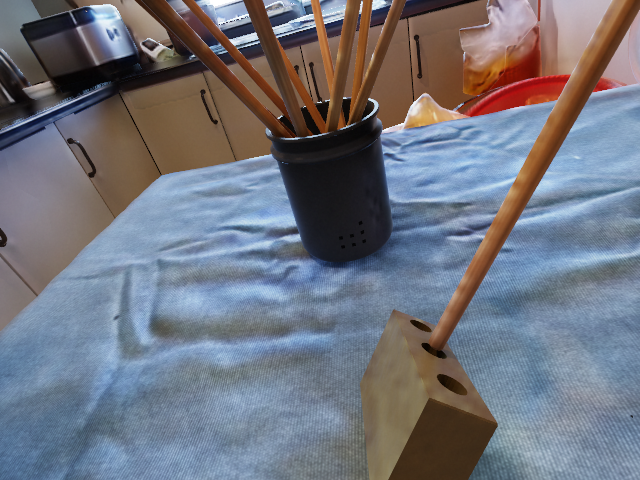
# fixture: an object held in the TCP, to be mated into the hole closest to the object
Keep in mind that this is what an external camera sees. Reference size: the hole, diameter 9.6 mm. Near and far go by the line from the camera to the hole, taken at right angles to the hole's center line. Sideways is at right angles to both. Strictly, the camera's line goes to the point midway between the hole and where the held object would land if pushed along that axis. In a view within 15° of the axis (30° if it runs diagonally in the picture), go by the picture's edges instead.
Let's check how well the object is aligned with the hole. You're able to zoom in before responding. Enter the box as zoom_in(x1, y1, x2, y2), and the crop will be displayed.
zoom_in(370, 280, 470, 380)
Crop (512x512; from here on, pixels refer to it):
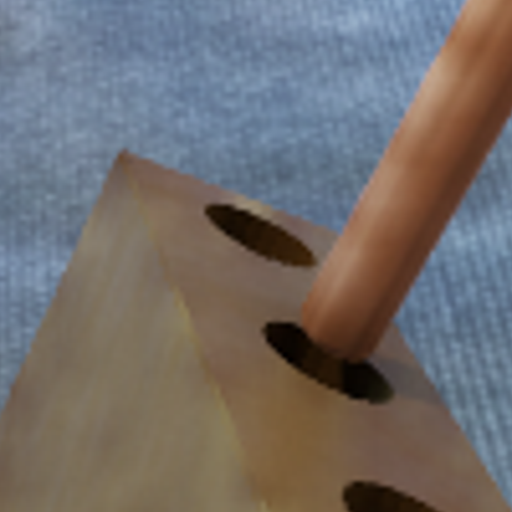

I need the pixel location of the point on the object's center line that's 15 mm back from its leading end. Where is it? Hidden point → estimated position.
(427, 169)

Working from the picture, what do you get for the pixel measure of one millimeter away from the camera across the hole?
4.7

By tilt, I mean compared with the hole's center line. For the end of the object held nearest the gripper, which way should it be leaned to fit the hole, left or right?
left

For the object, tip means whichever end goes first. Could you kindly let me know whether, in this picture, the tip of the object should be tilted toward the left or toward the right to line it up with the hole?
The tip should be tilted toward the right.

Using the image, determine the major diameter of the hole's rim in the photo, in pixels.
148

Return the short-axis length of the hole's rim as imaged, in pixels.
45

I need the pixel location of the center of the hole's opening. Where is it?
(327, 361)

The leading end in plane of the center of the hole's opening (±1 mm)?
yes

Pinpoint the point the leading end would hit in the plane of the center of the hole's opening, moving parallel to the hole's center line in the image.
(324, 354)

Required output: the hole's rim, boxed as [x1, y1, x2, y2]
[262, 321, 393, 403]

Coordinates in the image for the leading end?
(329, 344)
